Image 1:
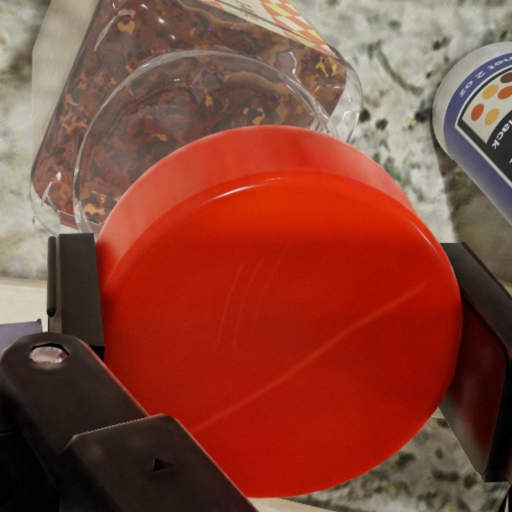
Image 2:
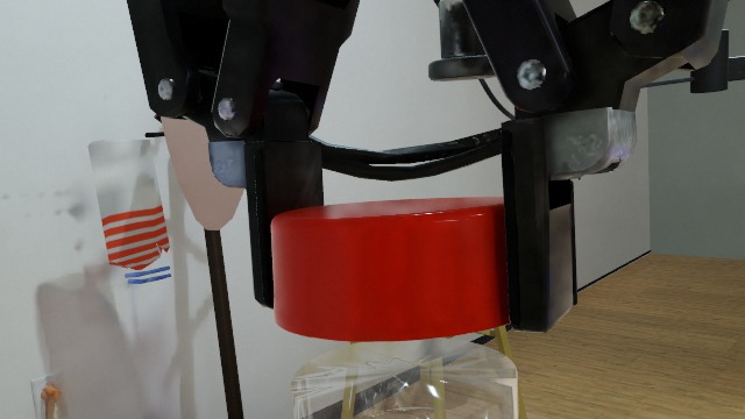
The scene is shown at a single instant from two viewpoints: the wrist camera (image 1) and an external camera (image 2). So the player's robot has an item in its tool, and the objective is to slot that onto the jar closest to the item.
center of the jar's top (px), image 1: (222, 228)
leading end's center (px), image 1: (255, 286)
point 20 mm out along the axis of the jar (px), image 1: (240, 284)
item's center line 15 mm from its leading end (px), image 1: (270, 329)
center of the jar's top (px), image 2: (402, 371)
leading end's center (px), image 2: (406, 308)
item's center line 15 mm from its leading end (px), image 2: (402, 238)
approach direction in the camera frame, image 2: [0.07, 0.99, 0.13]
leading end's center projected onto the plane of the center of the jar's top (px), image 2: (411, 378)
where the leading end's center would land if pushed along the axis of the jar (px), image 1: (240, 242)
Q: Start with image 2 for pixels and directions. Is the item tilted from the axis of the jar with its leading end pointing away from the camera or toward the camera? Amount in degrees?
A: toward, 4 deg
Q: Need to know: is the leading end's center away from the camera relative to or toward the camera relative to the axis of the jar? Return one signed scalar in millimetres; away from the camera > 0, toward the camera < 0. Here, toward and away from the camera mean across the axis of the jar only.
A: -4.2
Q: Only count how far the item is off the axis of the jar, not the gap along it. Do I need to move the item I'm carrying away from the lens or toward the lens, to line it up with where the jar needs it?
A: I need to move it away from the lens.
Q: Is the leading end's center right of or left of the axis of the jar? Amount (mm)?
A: right, 1.7 mm
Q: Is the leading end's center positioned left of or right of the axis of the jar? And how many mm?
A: right, 1.7 mm
